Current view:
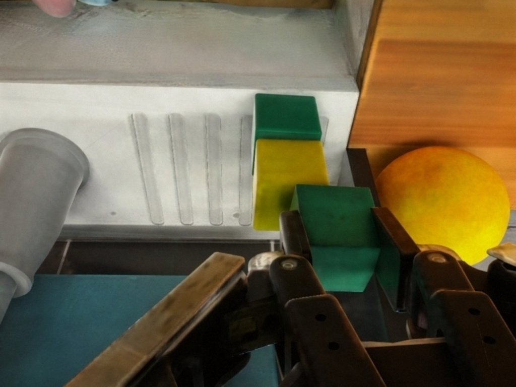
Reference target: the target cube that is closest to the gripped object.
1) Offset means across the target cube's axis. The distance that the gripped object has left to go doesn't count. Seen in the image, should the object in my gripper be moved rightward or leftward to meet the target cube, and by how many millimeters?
Leftward, 14 mm
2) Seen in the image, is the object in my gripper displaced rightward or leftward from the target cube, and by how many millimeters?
Rightward, 14 mm
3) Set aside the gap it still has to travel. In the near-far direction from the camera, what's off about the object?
It's too near the camera.
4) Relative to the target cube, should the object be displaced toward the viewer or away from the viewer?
Away from the viewer
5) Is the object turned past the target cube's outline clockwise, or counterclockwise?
clockwise
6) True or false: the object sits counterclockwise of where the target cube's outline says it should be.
False.
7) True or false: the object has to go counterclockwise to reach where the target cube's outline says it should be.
True.
